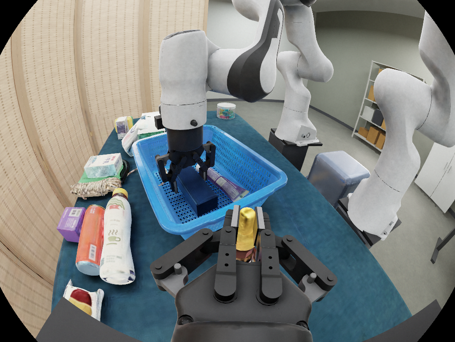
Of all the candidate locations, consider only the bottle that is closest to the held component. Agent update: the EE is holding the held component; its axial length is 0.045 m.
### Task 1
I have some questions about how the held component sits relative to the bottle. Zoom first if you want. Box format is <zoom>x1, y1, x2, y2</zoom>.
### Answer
<zoom>180, 170, 280, 270</zoom>
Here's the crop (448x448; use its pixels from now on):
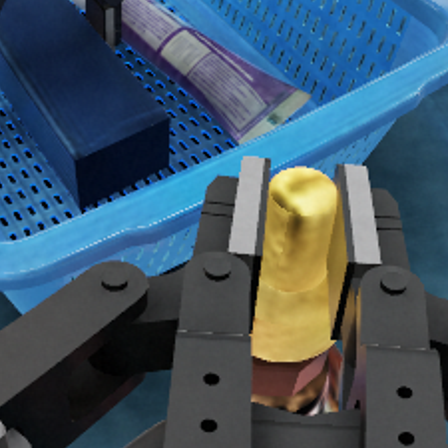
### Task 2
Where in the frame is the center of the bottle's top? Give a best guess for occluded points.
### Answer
[277, 325]
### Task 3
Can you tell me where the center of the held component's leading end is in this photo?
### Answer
[280, 308]
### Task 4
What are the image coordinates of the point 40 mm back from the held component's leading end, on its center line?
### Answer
[300, 205]
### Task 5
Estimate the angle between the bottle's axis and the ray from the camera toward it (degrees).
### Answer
32 degrees
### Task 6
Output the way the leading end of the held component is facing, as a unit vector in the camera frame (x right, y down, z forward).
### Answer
[-0.06, 0.84, 0.54]
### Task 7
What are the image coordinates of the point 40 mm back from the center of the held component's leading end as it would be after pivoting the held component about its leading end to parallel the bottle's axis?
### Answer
[302, 213]
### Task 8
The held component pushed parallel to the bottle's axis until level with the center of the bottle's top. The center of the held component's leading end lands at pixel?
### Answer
[279, 312]
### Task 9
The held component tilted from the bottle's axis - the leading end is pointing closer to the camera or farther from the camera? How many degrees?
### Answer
Closer, 3 degrees
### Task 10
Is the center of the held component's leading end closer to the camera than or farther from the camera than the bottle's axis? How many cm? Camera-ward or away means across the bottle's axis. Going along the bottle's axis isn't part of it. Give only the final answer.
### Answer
Farther, 0.4 cm
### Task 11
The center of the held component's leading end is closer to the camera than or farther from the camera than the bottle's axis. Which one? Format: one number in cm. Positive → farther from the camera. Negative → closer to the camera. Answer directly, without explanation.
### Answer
0.4
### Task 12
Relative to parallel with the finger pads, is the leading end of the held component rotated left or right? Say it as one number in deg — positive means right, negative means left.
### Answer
-1
